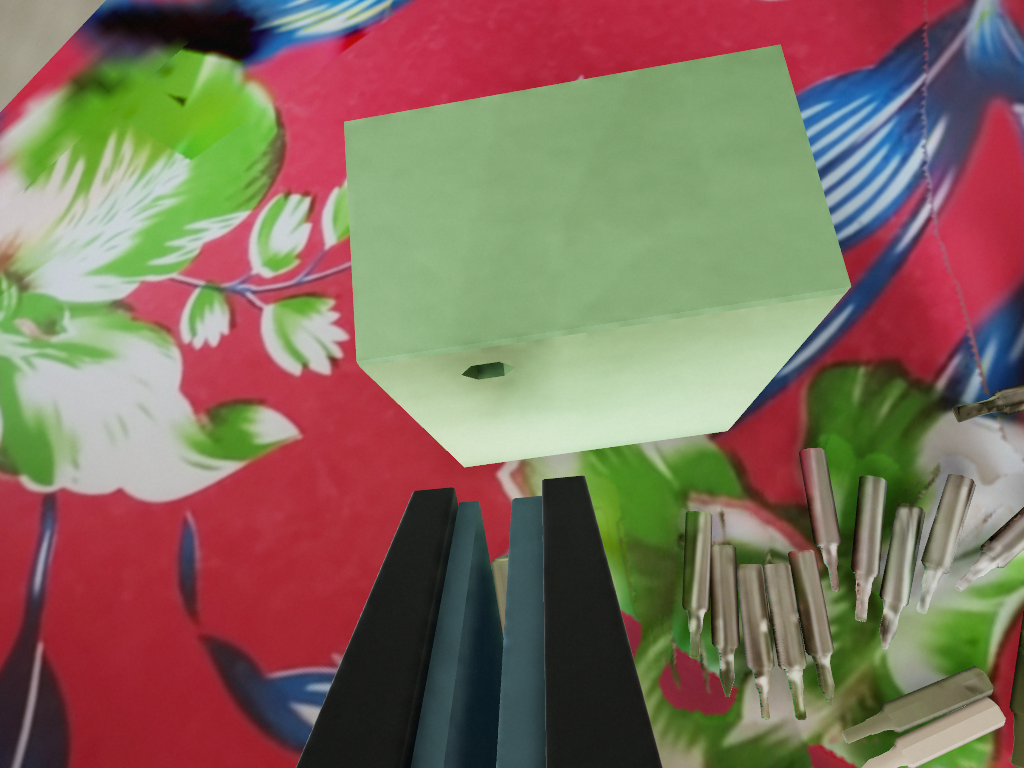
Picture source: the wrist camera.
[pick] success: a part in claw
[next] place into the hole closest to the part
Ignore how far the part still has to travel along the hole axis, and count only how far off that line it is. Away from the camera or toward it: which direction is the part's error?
Away from the camera.
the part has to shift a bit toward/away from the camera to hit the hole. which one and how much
toward, 4.4 mm
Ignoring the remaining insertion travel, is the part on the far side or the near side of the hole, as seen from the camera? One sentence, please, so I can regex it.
It is on the far side.
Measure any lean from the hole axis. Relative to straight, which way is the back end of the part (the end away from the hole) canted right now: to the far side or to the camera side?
Far side
